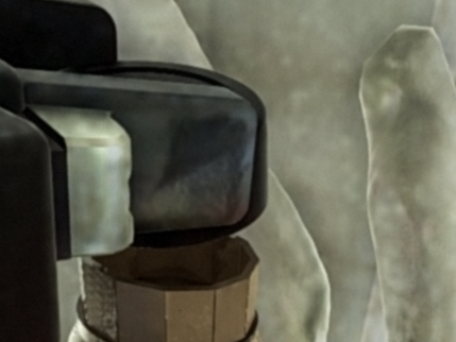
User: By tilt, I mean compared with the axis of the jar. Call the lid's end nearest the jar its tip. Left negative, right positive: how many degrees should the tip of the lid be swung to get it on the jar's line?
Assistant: -8°
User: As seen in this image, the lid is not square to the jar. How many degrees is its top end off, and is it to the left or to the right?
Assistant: 8 degrees, to the left
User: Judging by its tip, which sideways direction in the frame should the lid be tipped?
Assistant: Left
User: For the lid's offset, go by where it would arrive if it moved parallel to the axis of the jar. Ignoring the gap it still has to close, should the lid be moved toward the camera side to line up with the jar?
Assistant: No
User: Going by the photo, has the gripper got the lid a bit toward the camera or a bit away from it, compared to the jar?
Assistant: A bit toward the camera, 1.6 mm.
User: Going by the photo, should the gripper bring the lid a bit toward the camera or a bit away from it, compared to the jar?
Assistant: A bit away from the camera, 1.6 mm.
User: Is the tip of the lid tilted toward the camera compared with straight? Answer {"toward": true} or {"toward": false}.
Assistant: {"toward": false}
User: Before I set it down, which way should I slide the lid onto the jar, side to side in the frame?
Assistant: Right
